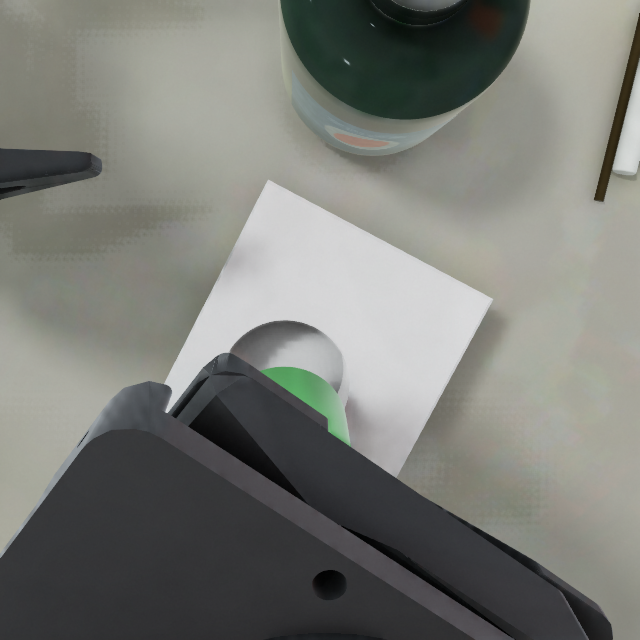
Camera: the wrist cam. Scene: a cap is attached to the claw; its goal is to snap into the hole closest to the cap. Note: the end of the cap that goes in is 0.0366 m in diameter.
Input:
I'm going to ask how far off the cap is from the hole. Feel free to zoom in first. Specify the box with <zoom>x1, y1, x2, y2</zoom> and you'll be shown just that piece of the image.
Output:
<zoom>120, 230, 430, 540</zoom>
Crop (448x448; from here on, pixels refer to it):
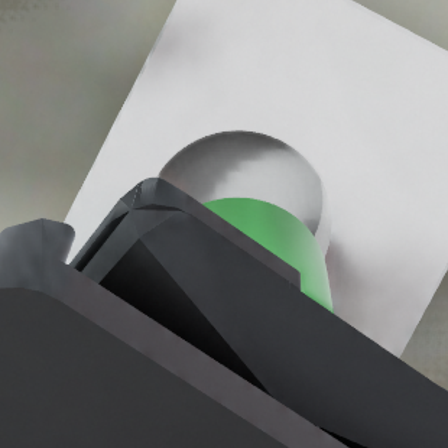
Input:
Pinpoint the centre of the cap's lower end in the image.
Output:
[237, 280]
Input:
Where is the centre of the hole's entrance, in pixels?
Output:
[238, 223]
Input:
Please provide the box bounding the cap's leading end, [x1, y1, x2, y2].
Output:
[147, 196, 326, 359]
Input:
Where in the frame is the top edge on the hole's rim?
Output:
[237, 130]
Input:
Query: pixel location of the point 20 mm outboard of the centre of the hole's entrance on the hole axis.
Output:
[237, 244]
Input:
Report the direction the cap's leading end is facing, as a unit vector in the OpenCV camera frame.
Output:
[-0.04, -0.31, 0.95]
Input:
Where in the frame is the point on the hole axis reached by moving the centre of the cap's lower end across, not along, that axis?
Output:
[237, 234]
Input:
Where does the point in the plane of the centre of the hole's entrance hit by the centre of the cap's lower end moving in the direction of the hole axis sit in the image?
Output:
[237, 267]
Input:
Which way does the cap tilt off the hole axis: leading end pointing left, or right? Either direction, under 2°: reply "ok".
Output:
ok
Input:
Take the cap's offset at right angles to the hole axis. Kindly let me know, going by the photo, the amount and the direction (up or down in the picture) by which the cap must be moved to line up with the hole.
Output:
Up, 9.5 mm
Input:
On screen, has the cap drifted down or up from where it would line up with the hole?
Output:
Down
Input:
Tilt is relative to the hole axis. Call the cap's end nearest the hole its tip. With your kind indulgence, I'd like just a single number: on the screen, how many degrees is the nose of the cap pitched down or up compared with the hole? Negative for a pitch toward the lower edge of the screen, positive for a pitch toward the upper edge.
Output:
+12°
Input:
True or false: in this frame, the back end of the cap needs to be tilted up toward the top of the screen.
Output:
True
